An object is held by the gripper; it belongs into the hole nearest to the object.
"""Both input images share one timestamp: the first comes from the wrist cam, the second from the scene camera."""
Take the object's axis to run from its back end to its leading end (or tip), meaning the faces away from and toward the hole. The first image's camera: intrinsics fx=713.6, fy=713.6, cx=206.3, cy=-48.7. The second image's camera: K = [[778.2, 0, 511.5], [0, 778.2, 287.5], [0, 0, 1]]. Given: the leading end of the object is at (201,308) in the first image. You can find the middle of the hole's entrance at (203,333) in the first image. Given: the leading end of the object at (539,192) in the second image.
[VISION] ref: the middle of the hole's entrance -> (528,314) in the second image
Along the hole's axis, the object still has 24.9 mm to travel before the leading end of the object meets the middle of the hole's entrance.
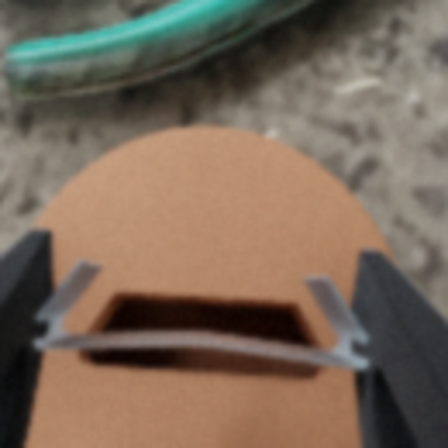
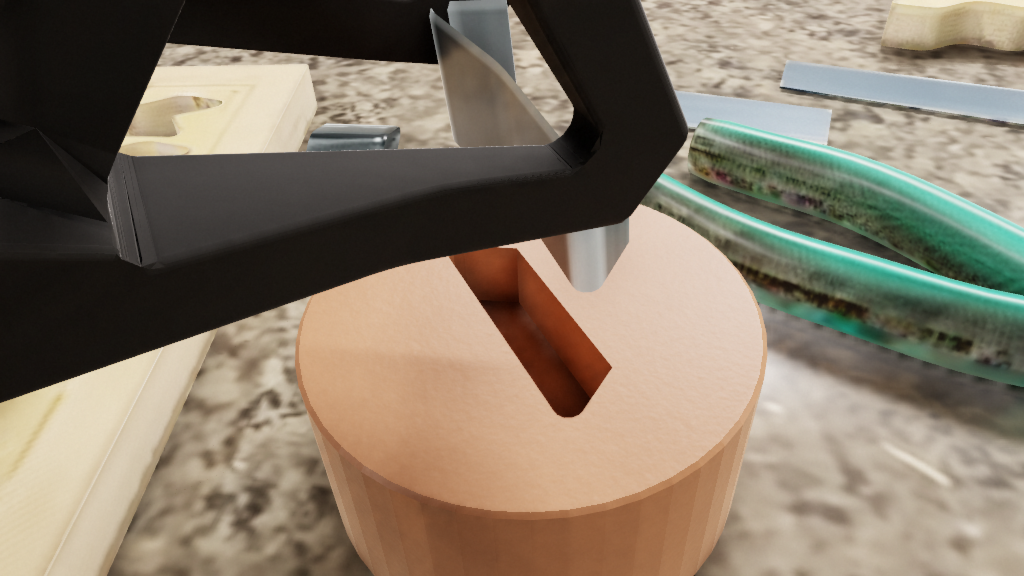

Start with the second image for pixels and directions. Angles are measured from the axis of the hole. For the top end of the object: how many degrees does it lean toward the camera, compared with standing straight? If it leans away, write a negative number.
+4°
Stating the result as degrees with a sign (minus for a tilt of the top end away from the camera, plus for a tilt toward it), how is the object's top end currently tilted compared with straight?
+4°
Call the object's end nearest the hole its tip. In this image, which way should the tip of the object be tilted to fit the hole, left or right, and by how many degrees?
Left, 4 degrees
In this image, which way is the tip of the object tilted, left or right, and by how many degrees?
Right, 4 degrees
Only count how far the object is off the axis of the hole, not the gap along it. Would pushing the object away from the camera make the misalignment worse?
Yes
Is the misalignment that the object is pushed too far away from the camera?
Yes
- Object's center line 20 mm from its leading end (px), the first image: (201,311)
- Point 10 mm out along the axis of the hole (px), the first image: (203,331)
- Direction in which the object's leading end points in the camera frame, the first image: [-0.01, 0.43, 0.90]
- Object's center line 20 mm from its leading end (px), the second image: (526,79)
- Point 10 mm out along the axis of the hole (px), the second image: (527,270)
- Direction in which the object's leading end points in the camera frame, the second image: [0.11, 0.70, 0.70]
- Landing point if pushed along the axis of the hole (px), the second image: (541,308)
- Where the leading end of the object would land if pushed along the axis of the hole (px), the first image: (203,318)
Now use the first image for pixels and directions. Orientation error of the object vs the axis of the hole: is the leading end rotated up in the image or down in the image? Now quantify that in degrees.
Up, 6 degrees
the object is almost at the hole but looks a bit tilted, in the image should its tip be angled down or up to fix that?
its tip should be angled down.
